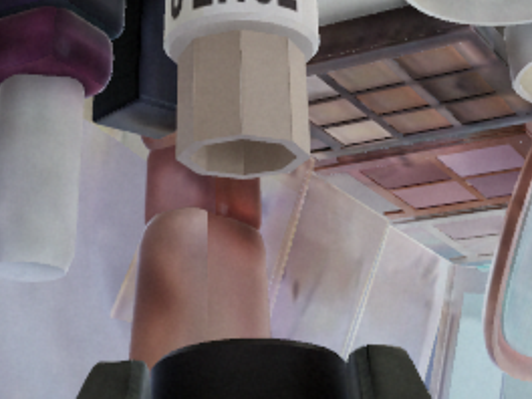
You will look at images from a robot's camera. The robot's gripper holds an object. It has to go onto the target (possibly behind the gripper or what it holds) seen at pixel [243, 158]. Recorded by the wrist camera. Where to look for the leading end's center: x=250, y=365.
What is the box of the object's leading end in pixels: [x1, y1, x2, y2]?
[150, 335, 349, 392]
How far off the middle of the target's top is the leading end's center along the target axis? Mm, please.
21.6 mm
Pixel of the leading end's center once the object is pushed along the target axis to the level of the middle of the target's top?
x=246, y=148
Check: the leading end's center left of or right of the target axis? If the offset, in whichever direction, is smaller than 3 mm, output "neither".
neither
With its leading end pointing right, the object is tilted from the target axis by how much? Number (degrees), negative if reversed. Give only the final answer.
-1
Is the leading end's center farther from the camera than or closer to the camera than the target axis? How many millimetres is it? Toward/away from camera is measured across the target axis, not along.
3.1 mm closer
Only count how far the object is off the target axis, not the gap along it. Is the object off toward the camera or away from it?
toward
